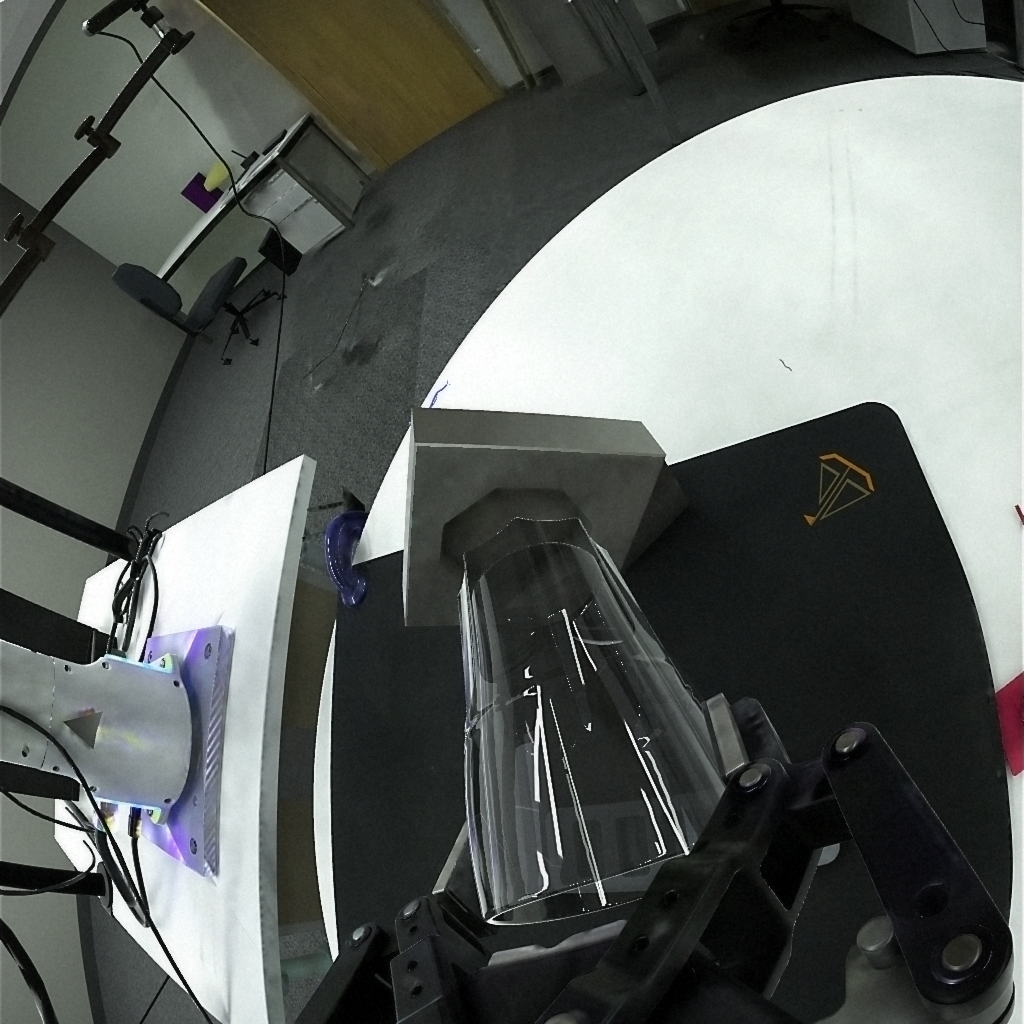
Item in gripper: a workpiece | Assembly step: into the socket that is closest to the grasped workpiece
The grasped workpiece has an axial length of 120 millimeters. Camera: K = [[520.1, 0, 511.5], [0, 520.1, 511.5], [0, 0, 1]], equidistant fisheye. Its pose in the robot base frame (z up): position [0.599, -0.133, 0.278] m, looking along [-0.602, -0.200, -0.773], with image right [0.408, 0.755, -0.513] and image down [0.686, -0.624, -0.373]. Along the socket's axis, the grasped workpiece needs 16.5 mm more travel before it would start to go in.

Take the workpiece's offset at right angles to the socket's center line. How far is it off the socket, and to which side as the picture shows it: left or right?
3.5 mm to the right

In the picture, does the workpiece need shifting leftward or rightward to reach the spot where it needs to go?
It needs shifting leftward.

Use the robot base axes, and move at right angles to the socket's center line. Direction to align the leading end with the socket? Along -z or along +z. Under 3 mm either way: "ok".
ok

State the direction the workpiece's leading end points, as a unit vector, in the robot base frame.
[-0.96, 0.09, -0.26]

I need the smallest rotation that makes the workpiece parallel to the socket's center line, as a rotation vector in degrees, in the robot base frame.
[0, 0, 0]

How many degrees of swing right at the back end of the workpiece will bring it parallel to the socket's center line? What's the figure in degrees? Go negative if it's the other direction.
0

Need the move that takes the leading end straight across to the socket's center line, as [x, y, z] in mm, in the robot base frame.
[-0.3, -3.9, -0.2]

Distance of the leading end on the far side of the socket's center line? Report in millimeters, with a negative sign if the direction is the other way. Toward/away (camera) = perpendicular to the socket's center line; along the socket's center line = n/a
-1.8

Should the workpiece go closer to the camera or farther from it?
Farther

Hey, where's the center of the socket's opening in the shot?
[515, 549]

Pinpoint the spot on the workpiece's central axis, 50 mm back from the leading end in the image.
[565, 680]

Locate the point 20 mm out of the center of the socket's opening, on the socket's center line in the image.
[526, 584]

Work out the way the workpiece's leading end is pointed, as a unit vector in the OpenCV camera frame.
[-0.19, -0.62, 0.76]

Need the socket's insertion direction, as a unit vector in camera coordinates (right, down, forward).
[-0.19, -0.63, 0.76]

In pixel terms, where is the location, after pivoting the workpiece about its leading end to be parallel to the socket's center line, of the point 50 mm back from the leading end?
[565, 681]

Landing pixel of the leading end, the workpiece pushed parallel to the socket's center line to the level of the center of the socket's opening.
[523, 543]

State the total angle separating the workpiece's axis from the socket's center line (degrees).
0°
